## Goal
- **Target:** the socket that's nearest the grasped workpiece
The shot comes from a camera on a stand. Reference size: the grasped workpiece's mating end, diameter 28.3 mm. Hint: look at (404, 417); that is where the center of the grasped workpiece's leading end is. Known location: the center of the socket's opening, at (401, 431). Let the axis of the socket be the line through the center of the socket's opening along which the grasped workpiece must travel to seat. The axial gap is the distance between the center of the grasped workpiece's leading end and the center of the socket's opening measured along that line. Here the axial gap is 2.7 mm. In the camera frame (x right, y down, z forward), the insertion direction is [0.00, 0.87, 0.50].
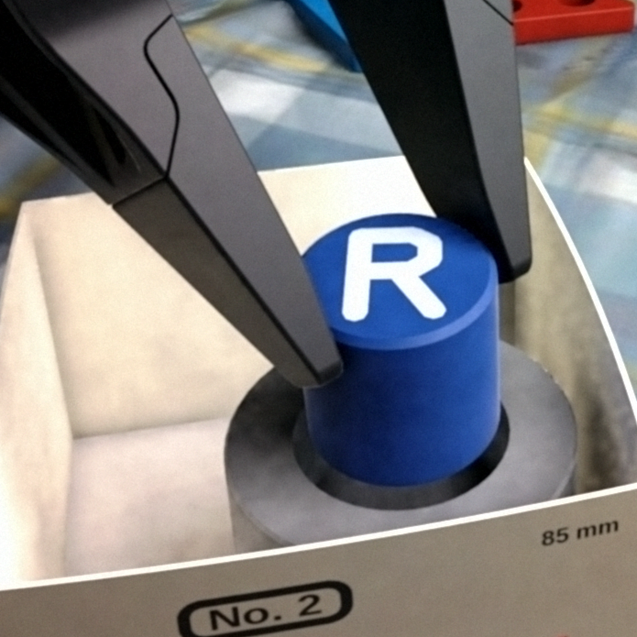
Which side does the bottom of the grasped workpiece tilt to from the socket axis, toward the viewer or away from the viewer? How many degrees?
5 deg away
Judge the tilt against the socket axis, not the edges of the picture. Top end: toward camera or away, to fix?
away
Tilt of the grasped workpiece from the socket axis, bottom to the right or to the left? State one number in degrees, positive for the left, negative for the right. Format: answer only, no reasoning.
-1
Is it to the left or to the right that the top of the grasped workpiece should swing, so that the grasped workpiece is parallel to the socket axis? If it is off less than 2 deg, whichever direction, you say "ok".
ok
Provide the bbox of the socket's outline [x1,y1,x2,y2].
[292, 361, 509, 510]
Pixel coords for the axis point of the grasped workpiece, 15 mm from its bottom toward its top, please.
(399, 344)
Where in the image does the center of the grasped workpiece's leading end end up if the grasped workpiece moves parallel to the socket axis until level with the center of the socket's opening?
(405, 431)
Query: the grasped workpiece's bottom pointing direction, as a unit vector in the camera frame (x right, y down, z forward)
[0.01, 0.82, 0.57]
